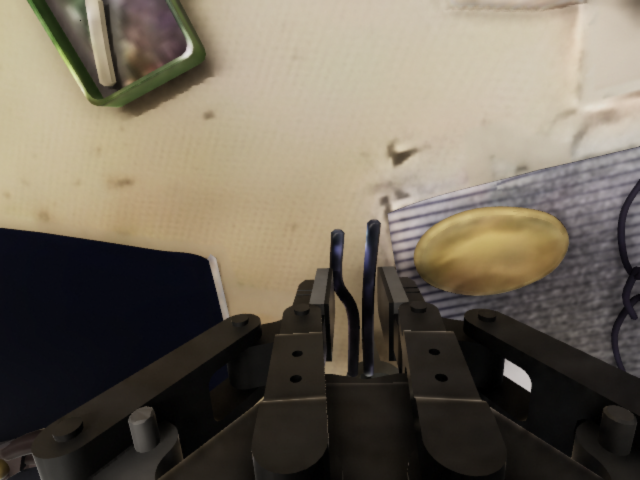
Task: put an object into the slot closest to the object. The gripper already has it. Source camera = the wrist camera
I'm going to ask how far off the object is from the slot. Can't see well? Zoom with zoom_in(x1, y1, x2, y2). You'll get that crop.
zoom_in(300, 300, 440, 440)
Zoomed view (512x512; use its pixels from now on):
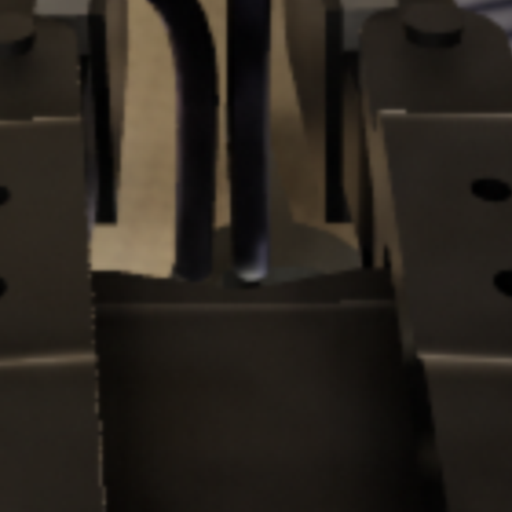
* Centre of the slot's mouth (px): x=273, y=283
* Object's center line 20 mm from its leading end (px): x=225, y=138
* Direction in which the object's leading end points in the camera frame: [0.01, 0.96, 0.29]
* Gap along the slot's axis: 0.002 m
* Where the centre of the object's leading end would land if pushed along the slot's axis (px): x=222, y=289

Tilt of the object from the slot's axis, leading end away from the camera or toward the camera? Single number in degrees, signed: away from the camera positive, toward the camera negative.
-1

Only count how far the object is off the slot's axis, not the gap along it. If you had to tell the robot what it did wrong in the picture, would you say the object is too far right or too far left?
I'd say it's too far left.
